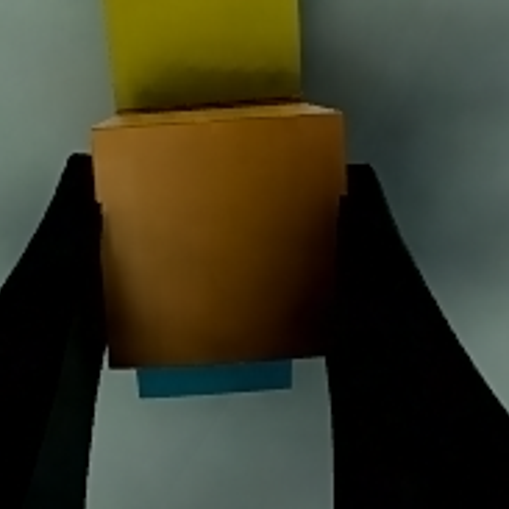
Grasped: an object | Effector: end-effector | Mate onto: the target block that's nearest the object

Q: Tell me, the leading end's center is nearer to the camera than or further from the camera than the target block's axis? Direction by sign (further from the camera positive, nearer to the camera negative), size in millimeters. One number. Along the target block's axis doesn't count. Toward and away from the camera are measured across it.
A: -2.6
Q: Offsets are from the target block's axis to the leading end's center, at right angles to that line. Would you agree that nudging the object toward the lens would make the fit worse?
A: Yes
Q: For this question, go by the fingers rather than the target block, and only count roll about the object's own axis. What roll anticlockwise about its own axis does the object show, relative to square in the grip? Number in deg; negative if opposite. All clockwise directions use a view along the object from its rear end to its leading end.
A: 5
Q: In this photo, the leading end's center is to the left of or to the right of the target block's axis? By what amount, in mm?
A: Left, 0.1 mm
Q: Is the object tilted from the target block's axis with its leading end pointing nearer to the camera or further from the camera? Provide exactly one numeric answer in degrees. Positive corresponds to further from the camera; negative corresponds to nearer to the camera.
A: 19
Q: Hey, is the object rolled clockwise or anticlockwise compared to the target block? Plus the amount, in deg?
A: Clockwise, 1°
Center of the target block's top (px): (214, 189)
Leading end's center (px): (215, 206)
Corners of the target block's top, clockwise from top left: (113, 111), (302, 96), (304, 258), (133, 272)
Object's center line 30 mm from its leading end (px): (222, 234)
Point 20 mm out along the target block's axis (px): (219, 234)
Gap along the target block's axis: 12.8 mm
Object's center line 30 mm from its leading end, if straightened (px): (224, 287)
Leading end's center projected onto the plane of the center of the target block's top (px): (212, 178)
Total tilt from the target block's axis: 19°
